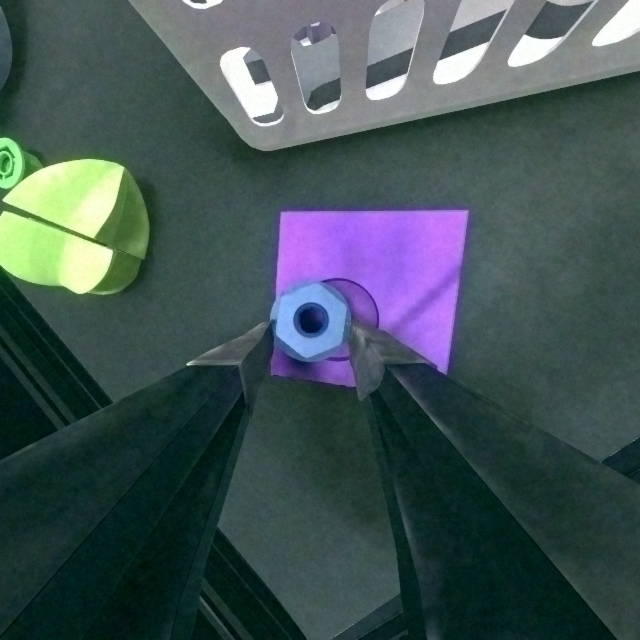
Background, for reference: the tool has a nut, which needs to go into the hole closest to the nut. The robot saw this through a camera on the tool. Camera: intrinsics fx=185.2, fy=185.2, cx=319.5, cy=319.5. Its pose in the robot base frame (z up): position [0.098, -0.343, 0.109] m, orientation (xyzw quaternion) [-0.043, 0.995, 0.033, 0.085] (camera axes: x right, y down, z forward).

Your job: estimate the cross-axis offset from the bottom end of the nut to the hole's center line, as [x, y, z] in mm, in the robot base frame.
[-9.6, -0.6, 0.0]
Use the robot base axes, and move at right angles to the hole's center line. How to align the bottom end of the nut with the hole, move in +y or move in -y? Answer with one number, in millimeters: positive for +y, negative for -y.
-0.6
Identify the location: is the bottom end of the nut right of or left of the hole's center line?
left
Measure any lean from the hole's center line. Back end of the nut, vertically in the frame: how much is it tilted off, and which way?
5°, up
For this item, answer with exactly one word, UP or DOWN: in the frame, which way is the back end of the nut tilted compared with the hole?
UP
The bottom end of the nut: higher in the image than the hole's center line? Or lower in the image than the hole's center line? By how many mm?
0.2 mm higher
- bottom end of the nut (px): (311, 320)
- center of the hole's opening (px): (335, 320)
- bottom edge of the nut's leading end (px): (311, 361)
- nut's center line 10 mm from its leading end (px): (311, 320)
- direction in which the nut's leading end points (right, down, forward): [-0.06, 0.03, 1.00]
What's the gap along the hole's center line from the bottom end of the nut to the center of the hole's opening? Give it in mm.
Unclear from nearly end-on: roughly 7 to 18 mm. A side view would settle it.
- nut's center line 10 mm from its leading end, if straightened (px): (305, 322)
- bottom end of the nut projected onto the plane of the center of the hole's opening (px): (315, 319)
